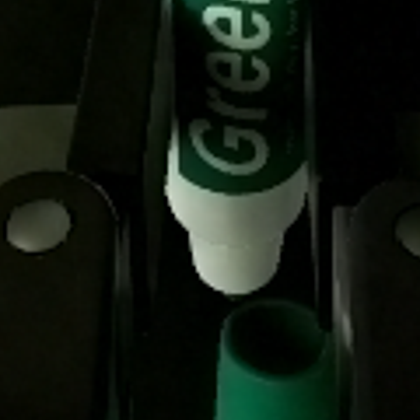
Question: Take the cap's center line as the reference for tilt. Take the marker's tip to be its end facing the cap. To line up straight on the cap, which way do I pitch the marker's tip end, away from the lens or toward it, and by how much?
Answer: Toward the lens, 18°
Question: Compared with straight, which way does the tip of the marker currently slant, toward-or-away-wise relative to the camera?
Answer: Away from the camera
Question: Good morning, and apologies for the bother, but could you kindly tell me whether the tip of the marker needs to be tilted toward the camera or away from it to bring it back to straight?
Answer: Toward
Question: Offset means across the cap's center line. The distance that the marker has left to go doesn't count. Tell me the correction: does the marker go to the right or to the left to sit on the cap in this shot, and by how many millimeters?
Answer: To the right, 5.7 millimeters
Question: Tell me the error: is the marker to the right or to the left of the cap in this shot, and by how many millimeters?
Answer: To the left, 5.7 millimeters
